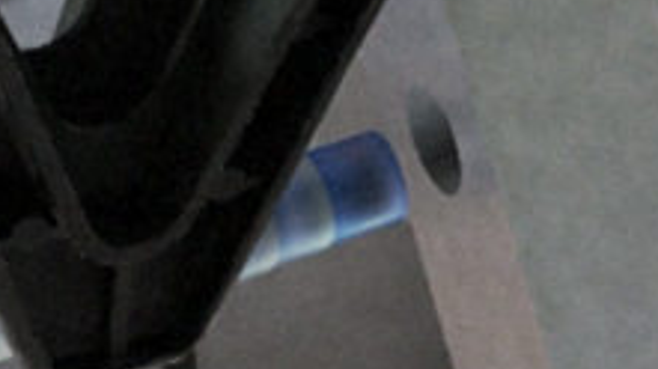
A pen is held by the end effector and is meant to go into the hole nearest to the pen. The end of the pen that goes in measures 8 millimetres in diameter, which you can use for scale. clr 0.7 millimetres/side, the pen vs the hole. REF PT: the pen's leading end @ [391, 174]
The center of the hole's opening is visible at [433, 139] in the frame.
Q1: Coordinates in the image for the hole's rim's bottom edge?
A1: [453, 196]
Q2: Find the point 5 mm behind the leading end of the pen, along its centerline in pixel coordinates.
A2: [334, 193]
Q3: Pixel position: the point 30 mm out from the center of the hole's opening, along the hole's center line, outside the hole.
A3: [77, 266]
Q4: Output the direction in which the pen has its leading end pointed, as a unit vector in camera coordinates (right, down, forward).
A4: [0.89, -0.27, 0.37]
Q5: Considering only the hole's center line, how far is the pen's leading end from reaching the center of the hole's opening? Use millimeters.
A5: 3 mm
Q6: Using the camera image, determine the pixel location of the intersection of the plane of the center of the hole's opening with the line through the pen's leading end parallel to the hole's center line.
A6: [426, 161]
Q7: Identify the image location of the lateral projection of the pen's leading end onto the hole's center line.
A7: [398, 152]
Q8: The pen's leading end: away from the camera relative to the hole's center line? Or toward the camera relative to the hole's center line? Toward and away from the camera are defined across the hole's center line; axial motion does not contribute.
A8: away
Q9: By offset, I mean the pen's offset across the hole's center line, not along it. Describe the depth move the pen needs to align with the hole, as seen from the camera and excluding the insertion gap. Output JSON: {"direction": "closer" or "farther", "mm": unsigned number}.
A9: {"direction": "closer", "mm": 3}
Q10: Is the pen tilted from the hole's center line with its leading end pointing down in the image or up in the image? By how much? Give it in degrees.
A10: down, 2 degrees
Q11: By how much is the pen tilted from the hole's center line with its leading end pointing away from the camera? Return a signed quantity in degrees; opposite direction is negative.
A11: 1
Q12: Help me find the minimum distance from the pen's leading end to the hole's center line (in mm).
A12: 4 mm
